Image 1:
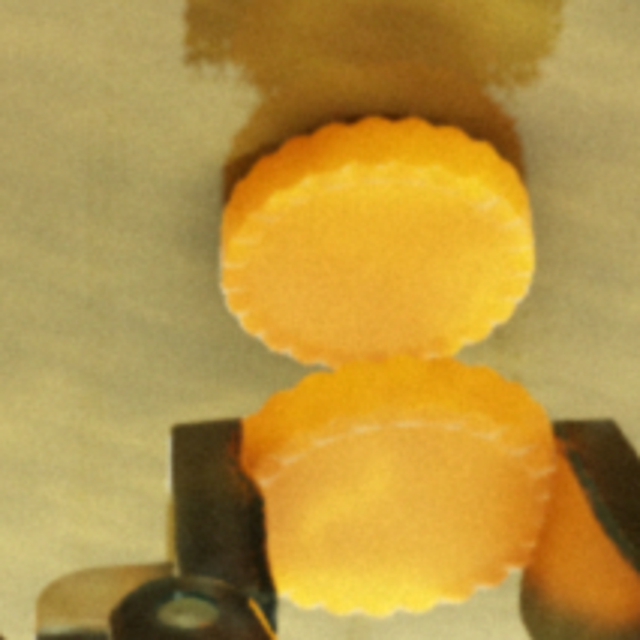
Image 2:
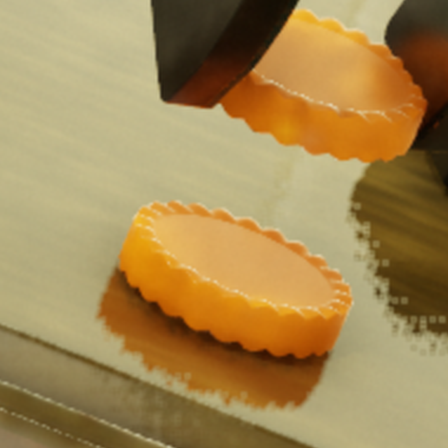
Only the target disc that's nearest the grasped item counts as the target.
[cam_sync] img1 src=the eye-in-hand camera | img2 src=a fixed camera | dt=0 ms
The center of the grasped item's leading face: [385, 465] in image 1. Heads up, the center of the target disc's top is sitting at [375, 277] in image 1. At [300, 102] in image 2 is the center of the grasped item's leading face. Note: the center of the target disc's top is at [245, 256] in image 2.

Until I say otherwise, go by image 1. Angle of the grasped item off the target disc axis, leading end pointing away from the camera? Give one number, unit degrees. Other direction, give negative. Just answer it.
4
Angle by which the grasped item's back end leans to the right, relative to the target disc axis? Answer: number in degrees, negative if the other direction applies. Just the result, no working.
4
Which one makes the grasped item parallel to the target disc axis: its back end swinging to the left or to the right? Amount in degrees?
left, 4°
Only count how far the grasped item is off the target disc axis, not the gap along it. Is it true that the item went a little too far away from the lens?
Yes
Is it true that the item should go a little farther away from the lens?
No
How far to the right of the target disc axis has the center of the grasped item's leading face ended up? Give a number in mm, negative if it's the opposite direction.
0.1
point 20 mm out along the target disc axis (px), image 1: [382, 432]
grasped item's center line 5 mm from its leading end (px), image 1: [391, 505]
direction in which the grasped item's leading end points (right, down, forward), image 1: [0.01, -0.79, 0.61]
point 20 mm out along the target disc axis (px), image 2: [299, 126]
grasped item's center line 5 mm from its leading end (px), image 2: [313, 70]
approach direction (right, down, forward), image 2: [-0.38, 0.87, 0.31]
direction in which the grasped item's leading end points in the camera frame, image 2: [-0.35, 0.84, 0.41]
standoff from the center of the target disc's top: 22.7 mm
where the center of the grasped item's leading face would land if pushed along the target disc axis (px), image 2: [238, 249]
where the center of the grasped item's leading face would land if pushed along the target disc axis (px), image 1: [377, 288]
